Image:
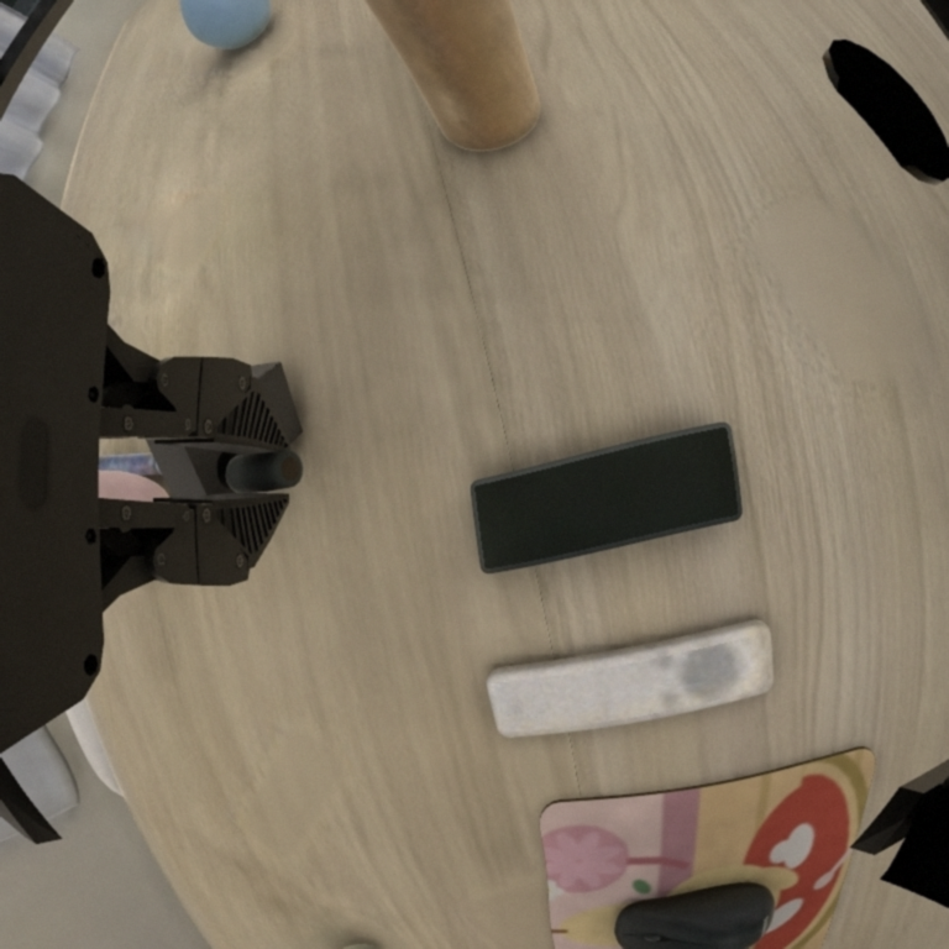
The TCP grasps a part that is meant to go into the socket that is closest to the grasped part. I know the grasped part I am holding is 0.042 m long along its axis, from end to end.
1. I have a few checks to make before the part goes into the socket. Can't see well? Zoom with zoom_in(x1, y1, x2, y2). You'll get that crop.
zoom_in(190, 400, 360, 570)
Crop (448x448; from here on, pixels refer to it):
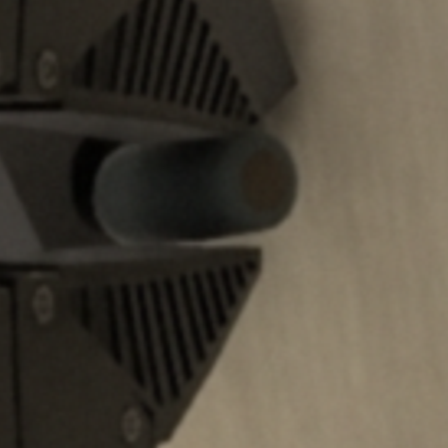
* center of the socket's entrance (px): [106, 180]
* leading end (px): [132, 195]
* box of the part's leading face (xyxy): [90, 144, 173, 246]
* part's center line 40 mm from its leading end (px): [263, 194]
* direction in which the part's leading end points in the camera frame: [-0.86, 0.00, 0.51]
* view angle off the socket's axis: 45 deg
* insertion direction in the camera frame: [-0.96, -0.01, 0.27]
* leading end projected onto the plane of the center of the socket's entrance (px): [104, 194]
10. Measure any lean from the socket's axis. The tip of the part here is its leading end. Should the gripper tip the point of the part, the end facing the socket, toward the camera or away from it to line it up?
Toward the camera
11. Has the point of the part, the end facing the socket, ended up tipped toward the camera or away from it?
Away from it
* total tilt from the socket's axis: 15 deg
